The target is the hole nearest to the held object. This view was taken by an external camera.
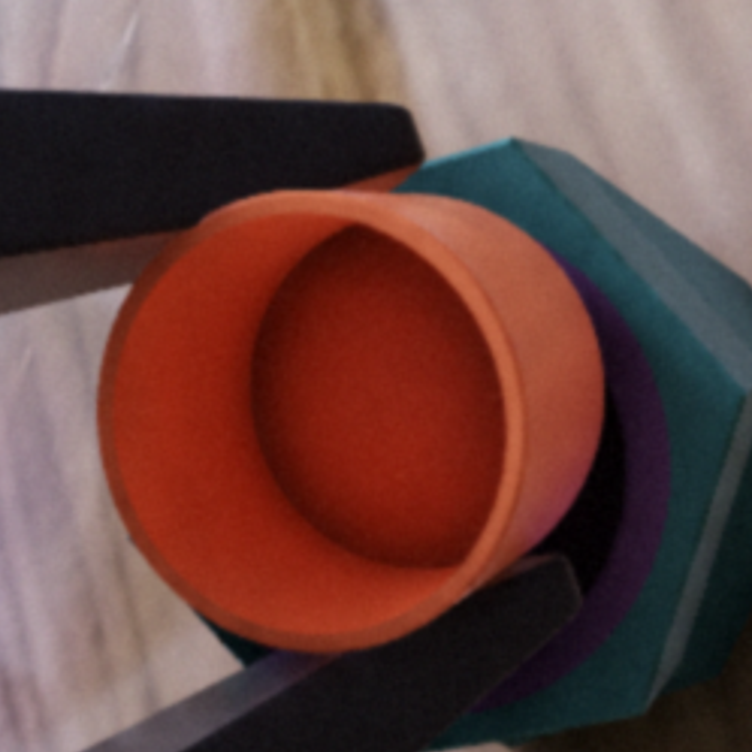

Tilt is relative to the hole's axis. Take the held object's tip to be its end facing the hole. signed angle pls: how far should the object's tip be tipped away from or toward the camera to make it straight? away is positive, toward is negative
+2.0°
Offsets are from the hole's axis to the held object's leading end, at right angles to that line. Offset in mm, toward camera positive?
2.5 mm
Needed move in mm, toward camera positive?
-2.5 mm
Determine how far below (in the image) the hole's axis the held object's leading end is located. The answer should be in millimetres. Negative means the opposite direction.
-5.5
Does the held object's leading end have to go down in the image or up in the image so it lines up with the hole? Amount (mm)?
5.5 mm down
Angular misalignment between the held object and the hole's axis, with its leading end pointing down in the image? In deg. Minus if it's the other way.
-0.9
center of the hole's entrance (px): (417, 470)
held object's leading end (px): (420, 392)
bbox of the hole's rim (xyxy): [221, 255, 626, 675]
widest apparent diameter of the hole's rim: 422 px
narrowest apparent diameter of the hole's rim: 400 px
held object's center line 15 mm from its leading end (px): (355, 412)
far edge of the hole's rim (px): (232, 528)
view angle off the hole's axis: 16.7°
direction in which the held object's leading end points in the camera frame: [0.31, -0.24, 0.92]
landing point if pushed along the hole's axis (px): (426, 391)
